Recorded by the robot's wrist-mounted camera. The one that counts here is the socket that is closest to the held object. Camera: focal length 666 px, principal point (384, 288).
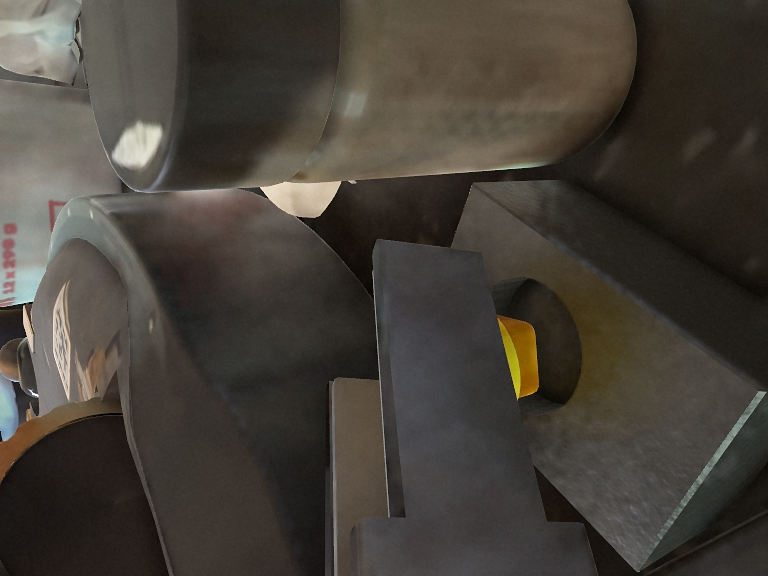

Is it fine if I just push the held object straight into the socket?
Not yet. Swing the held object's back end 11° toward the viewer, pivoting on its leading end. Then push it straight in.
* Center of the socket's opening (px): (523, 346)
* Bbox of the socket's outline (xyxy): [474, 276, 581, 415]
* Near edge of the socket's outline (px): (578, 332)
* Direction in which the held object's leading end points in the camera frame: [0.88, -0.18, 0.43]
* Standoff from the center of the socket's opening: 2.5 mm
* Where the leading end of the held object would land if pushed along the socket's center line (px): (523, 349)
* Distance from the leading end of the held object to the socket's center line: 0.9 mm
